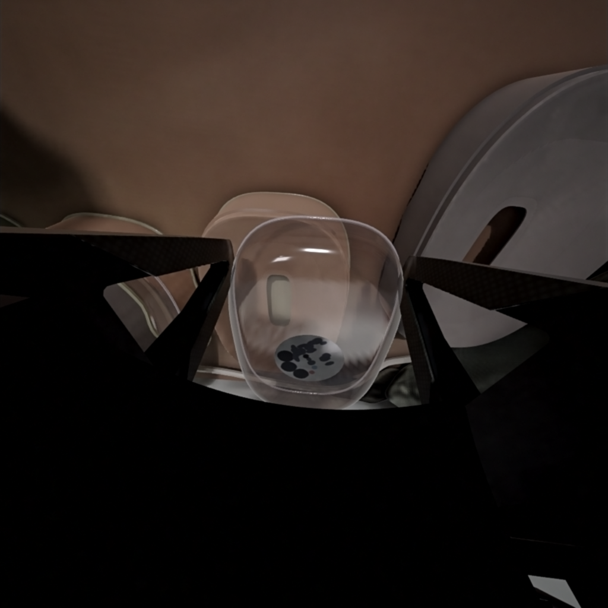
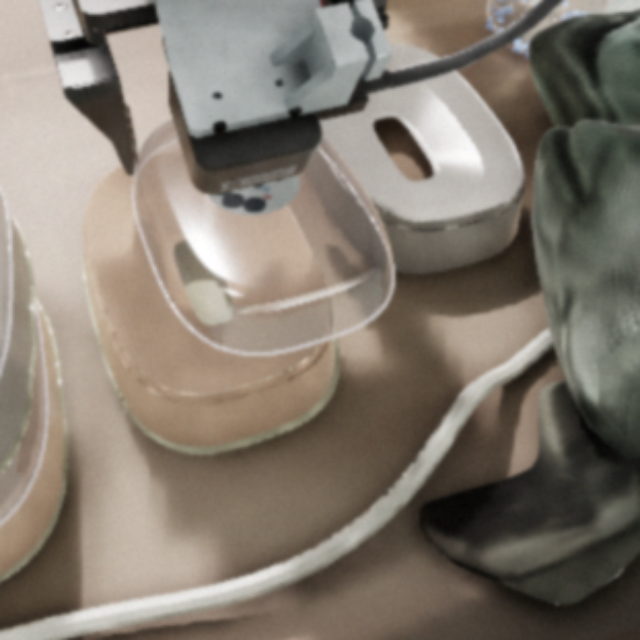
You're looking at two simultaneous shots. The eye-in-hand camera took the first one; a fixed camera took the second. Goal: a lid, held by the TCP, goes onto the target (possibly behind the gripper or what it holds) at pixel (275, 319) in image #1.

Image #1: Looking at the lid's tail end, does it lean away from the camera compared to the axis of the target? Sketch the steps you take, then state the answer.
If it were straight, the lid would be seen about 48° from end-on
It's seen about 43° from end-on
Its tail end leans 48 - 43 = 5° toward the camera, so its leading end points away from the camera
=> No
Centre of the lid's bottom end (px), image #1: (310, 332)
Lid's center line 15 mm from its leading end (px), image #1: (309, 350)
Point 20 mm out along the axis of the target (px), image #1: (269, 342)
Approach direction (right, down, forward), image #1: [0.06, -0.63, 0.77]
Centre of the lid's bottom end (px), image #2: (255, 223)
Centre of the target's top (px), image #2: (201, 253)
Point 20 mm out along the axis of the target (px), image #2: (199, 221)
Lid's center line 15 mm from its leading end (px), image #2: (254, 196)
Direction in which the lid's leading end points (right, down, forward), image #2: [0.03, 0.75, 0.66]
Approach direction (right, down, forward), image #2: [-0.01, 0.70, 0.71]
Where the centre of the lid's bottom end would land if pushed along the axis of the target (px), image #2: (255, 238)
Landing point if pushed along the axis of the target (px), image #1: (310, 321)
